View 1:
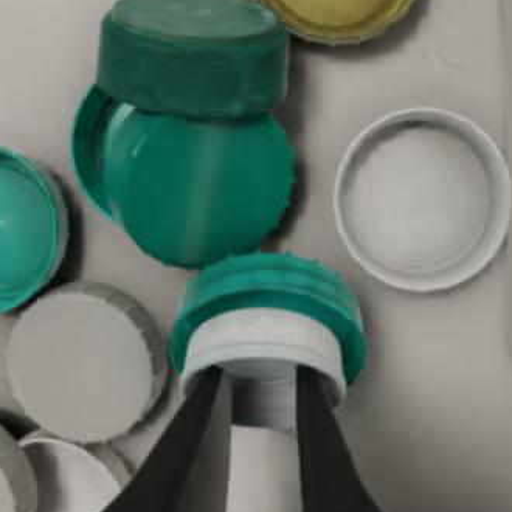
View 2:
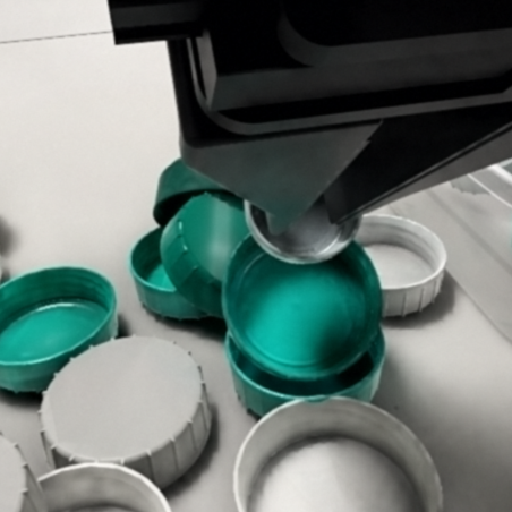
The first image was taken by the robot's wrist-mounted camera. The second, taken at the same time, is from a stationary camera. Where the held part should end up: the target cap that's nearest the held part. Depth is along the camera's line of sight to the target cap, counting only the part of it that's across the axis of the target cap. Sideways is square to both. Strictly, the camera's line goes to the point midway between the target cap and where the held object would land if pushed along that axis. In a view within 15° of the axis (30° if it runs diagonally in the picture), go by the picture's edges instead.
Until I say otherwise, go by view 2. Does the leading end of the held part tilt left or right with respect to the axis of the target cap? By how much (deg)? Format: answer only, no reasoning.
Left, 5°
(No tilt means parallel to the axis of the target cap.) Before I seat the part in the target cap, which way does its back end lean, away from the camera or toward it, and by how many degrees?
Toward the camera, by 7 degrees.
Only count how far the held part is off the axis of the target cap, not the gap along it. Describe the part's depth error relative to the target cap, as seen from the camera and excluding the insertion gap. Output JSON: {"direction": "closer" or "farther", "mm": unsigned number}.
{"direction": "farther", "mm": 14.5}
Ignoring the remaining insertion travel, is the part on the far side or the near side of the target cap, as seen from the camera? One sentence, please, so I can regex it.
It is on the far side.
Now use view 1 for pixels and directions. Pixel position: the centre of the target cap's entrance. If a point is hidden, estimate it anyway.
(266, 357)
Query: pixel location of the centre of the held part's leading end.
(264, 344)
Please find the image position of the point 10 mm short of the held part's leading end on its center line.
(262, 396)
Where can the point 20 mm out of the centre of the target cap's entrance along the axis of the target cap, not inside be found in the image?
(262, 442)
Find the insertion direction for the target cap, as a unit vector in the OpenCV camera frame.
[0.07, -0.77, 0.64]
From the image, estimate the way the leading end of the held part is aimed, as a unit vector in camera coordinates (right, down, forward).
[0.05, -0.86, 0.51]
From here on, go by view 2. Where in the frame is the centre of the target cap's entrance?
(302, 292)
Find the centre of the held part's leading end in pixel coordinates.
(297, 211)
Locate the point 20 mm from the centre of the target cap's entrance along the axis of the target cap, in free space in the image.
(317, 268)
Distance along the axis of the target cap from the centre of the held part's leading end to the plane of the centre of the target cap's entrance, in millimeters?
10.7 mm
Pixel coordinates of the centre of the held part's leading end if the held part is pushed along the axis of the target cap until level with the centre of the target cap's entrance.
(290, 227)
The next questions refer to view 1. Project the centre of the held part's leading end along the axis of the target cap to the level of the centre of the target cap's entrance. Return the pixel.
(266, 299)
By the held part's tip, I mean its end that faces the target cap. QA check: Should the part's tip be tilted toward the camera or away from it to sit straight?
The tip should be tilted 9° away from the camera.
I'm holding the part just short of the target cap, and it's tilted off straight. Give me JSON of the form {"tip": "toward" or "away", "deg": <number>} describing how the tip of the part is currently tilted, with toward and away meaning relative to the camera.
{"tip": "toward", "deg": 9}
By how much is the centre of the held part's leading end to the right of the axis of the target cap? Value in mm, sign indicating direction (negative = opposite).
-0.6
